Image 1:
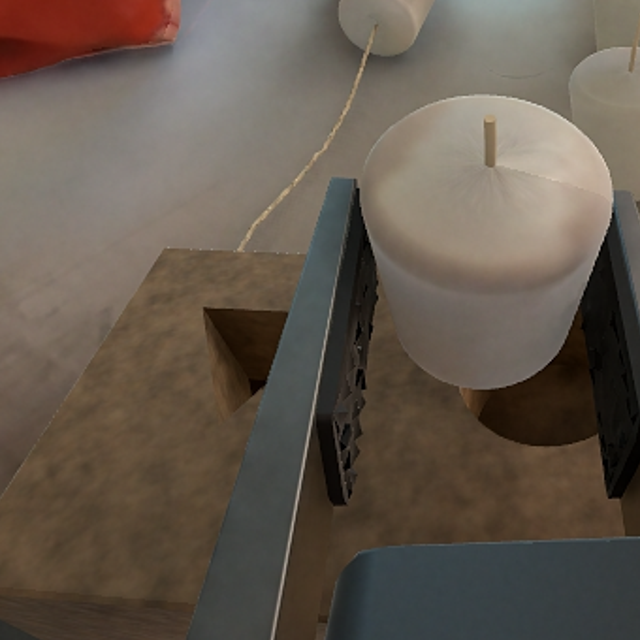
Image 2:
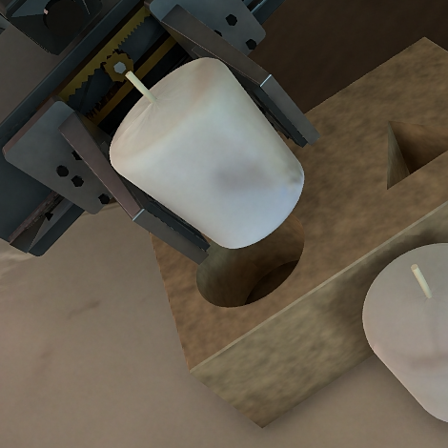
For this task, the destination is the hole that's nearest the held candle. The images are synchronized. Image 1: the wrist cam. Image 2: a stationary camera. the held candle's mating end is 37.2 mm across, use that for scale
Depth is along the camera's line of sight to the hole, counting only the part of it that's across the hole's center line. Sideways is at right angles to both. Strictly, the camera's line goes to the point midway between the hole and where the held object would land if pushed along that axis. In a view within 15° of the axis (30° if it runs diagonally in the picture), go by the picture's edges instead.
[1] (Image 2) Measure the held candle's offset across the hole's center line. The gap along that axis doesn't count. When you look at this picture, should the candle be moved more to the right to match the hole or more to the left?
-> left

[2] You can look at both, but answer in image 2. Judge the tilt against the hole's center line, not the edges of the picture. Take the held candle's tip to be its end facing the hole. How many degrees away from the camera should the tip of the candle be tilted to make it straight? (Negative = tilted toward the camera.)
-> 7°

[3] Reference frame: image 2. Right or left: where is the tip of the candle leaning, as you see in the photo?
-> right

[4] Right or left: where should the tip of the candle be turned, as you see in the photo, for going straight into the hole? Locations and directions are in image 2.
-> left
